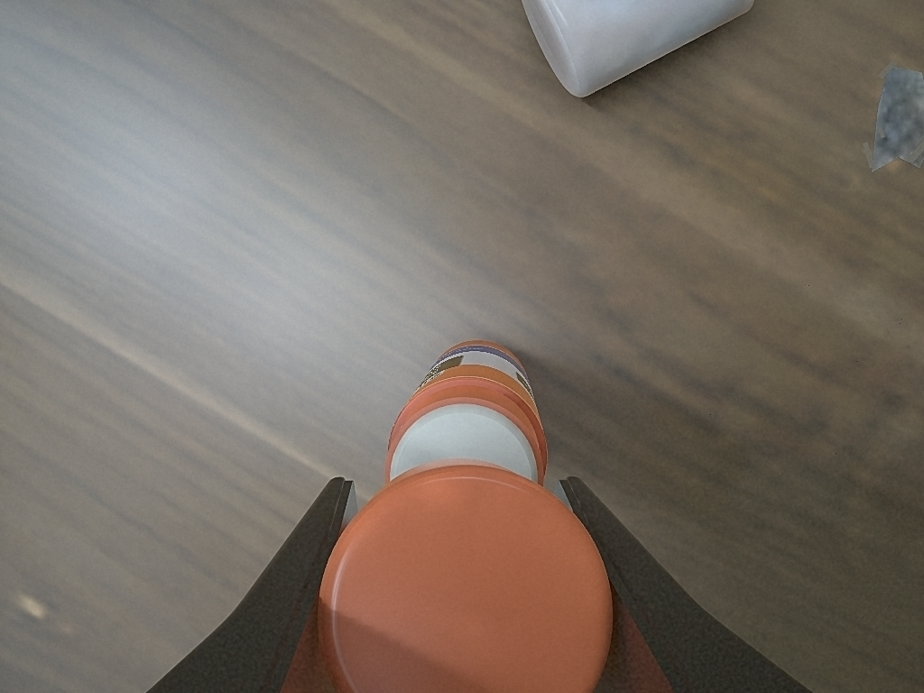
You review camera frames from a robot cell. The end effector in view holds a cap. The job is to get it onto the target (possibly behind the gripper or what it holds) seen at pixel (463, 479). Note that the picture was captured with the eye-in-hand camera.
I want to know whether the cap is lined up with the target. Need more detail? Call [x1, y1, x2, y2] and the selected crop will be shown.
[260, 193, 760, 693]
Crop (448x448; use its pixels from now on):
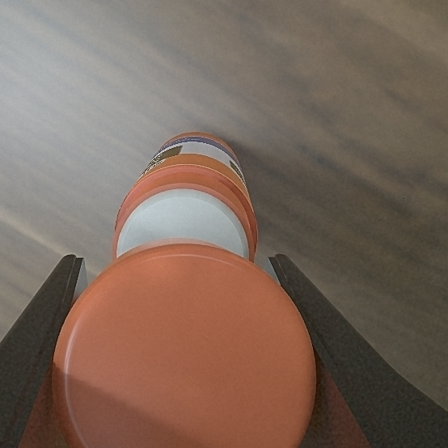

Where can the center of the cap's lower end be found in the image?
(178, 342)

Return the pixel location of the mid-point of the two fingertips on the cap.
(167, 270)

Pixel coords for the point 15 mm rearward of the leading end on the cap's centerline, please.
(182, 363)

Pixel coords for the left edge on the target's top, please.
(115, 256)

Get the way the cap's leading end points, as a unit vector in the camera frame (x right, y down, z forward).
[-0.03, 0.11, 0.99]

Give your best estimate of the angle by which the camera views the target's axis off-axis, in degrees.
14

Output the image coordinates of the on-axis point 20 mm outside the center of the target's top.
(176, 290)

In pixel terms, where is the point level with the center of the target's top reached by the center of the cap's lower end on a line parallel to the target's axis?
(186, 279)

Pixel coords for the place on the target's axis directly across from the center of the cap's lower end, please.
(173, 313)

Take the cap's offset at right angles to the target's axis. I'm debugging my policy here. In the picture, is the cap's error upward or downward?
Downward

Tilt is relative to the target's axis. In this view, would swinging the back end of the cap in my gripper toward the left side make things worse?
No

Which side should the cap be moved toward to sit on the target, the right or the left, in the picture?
left

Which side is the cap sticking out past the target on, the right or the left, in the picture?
right

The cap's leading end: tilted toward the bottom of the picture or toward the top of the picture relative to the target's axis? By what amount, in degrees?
11° down
